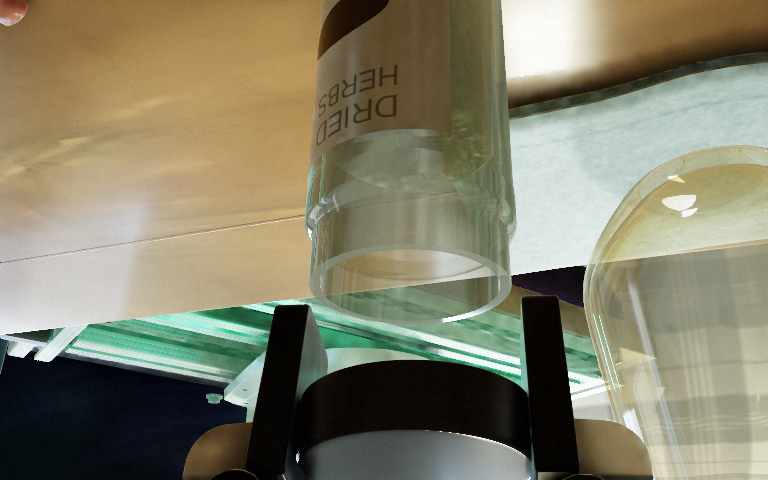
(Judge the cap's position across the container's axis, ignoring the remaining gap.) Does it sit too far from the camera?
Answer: Yes.
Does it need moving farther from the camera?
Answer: No.
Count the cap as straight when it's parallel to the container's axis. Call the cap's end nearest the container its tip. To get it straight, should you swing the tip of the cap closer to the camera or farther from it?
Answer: closer
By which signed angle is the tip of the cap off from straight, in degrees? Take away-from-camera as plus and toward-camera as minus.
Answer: +7.7°
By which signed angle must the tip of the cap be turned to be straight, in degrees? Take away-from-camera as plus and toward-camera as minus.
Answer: -7.7°
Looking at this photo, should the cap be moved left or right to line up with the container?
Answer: It should be moved left.
